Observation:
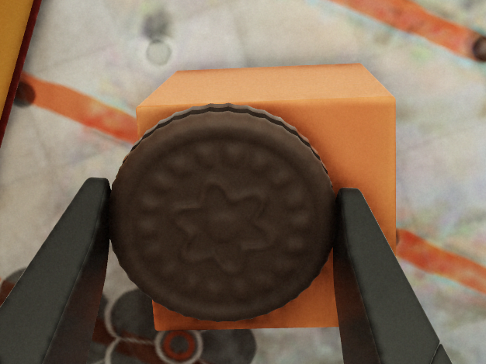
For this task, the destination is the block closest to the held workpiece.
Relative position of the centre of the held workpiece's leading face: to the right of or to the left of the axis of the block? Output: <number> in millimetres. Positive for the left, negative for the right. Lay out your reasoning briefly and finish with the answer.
Leading end at [223, 205], block at [269, 220]
Gap along the axis ≈ 7.9 mm
Pushed straight on, it lands at [226, 193]
Its miss has a component of 45.8 px to the left
Scale that way ≈ 4.29 px/mm
Offset = 45.8 / 4.29 = 10.7 mm
Answer: 10.7

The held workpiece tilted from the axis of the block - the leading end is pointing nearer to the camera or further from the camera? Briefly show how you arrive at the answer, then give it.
Leading end at [223, 205]
10 mm back along its center line: [222, 227]
If it were straight, that would be at [219, 223]
The difference has a component of 4.2 px further from the camera
At about 4.6 px/mm, that's 4.2 / 4.6 = 0.9 mm
Its back end leans asin(0.9 / 10) = 5° that way, so its leading end points nearer to the camera
Answer: nearer

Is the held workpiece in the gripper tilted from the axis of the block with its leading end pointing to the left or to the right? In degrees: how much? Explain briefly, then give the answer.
Leading end at [223, 205]
10 mm back along its center line: [222, 227]
If it were straight, that would be at [219, 223]
The difference has a component of 3.1 px to the right
At about 4.9 px/mm, that's 3.1 / 4.9 = 0.6 mm
Its back end leans asin(0.6 / 10) = 3° that way, so its leading end points to the left
Answer: 3° left

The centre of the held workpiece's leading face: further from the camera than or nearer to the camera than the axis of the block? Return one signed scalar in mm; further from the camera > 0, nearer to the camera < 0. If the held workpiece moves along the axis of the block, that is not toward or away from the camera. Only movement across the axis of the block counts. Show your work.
Leading end at [223, 205], block at [269, 220]
Gap along the axis ≈ 7.9 mm
Pushed straight on, it lands at [226, 193]
Its miss has a component of 21.4 px nearer to the camera
Scale that way ≈ 4.05 px/mm
Offset = 21.4 / 4.05 = 5.3 mm
Answer: -5.3
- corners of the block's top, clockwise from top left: [133, 106], [397, 95], [397, 328], [153, 333]
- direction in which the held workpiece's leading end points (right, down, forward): [-0.02, -0.29, 0.96]
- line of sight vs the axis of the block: 22°
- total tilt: 6°
